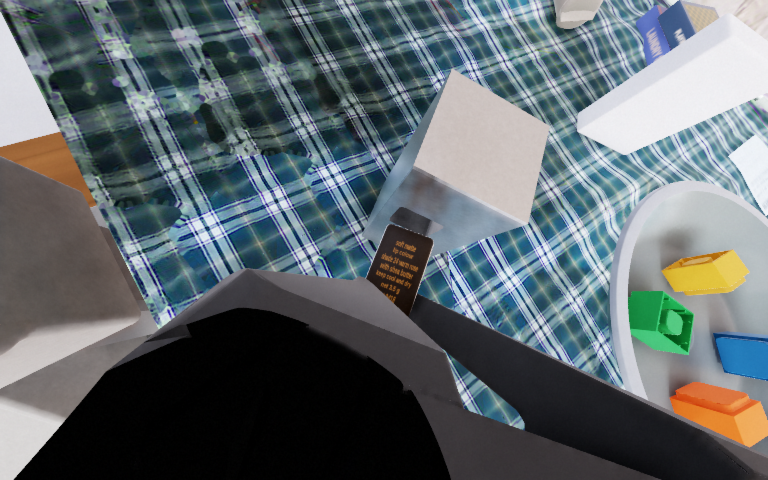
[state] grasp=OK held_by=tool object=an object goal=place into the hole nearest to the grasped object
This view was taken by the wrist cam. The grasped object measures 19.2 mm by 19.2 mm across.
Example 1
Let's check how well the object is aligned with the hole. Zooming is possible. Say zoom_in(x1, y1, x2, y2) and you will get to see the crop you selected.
zoom_in(340, 170, 500, 330)
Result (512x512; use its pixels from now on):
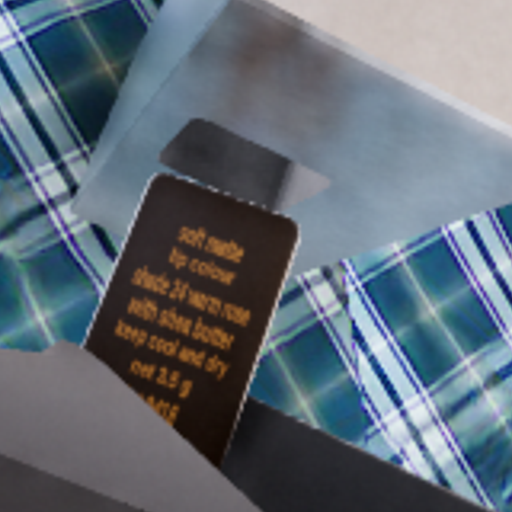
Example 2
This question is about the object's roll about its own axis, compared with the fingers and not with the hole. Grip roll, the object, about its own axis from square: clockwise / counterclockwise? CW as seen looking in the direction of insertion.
counterclockwise
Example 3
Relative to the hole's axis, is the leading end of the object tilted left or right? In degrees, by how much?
0°
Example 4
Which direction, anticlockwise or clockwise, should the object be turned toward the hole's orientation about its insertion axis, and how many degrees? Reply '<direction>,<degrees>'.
clockwise,14
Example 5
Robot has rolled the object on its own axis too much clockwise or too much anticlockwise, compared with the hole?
anticlockwise
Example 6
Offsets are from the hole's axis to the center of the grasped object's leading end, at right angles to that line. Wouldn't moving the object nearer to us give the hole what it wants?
No
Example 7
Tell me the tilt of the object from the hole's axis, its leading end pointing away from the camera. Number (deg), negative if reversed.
-1
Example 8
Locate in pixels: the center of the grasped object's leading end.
x=222, y=213
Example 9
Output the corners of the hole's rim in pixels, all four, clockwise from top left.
x=195, y=114, x=337, y=182, x=273, y=216, x=152, y=160
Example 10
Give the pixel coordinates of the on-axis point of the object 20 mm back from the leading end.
x=167, y=359
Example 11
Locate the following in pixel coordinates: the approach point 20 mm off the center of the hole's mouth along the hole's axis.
x=188, y=305
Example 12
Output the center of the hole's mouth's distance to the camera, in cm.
11.1 cm
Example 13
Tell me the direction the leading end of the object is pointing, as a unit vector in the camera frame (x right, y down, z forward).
[0.36, -0.89, 0.27]
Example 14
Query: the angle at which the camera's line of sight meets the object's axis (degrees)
72°
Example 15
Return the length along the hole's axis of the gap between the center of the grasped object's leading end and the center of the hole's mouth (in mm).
8 mm
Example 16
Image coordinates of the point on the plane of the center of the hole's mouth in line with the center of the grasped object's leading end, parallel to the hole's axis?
x=241, y=160
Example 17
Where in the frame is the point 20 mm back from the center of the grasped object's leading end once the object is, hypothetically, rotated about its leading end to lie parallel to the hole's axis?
x=168, y=359
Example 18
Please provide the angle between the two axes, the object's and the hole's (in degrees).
1°
